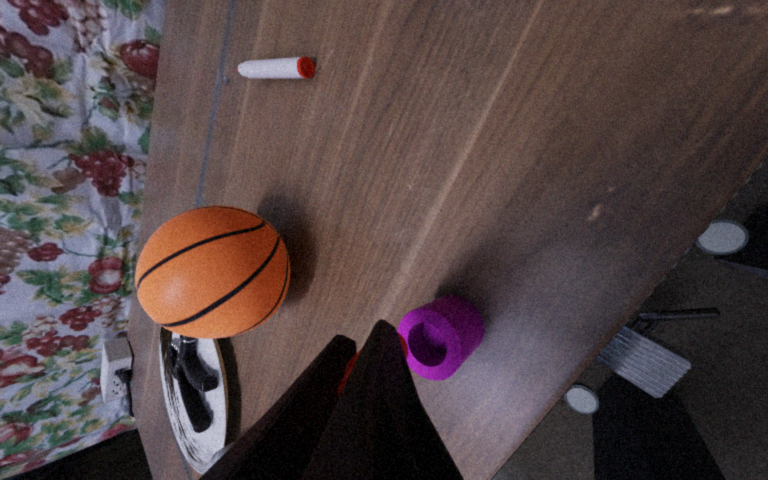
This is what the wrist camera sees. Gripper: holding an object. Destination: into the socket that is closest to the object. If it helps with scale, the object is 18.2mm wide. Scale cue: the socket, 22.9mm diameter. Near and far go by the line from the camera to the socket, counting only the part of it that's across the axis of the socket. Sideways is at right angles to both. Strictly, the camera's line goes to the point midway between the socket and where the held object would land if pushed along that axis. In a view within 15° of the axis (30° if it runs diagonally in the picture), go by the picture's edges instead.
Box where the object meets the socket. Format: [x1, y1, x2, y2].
[340, 260, 470, 390]
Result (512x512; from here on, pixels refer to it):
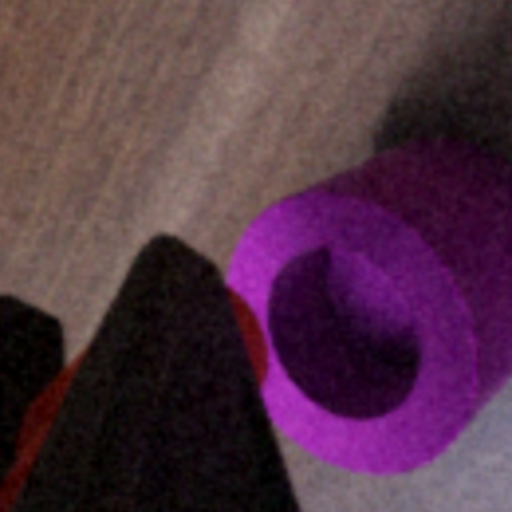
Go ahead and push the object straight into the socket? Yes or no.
No. Tilt the object's tail end 11° up in the image and 15° farther from the camera, pivoting on its leading end. Move the object 7.9 mm down in the image. Then guide it straight in.
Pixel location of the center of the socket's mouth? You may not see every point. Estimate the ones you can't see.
(339, 332)
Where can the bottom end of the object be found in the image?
(194, 348)
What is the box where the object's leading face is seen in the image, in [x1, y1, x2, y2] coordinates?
[122, 271, 269, 425]
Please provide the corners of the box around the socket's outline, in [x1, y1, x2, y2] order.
[267, 246, 419, 420]
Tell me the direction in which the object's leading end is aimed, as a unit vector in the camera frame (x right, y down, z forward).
[0.31, -0.01, 0.95]
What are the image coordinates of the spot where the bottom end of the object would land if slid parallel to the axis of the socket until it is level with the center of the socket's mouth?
(303, 282)
